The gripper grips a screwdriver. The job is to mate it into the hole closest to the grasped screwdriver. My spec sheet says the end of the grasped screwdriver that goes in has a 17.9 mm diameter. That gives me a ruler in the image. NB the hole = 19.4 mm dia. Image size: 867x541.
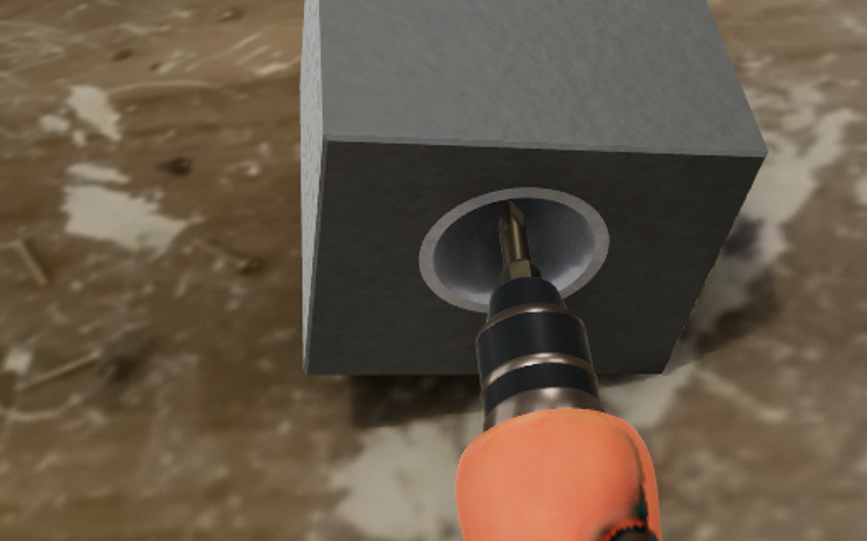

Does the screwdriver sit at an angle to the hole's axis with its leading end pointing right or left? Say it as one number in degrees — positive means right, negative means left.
1
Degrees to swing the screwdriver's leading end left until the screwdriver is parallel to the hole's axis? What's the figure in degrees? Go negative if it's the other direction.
1
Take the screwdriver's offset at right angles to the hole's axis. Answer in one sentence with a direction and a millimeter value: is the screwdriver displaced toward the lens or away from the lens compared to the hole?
It is displaced 11.5 mm toward the lens.
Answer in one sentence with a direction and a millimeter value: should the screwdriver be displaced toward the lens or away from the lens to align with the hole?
It should be displaced 11.5 mm away from the lens.
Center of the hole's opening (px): [514, 254]
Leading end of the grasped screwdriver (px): [508, 201]
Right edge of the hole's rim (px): [595, 239]
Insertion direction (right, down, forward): [-0.12, -0.74, 0.67]
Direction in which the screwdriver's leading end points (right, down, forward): [-0.11, -0.75, 0.65]
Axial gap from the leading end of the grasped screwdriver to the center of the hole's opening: 2.1 mm
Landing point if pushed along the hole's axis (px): [505, 188]
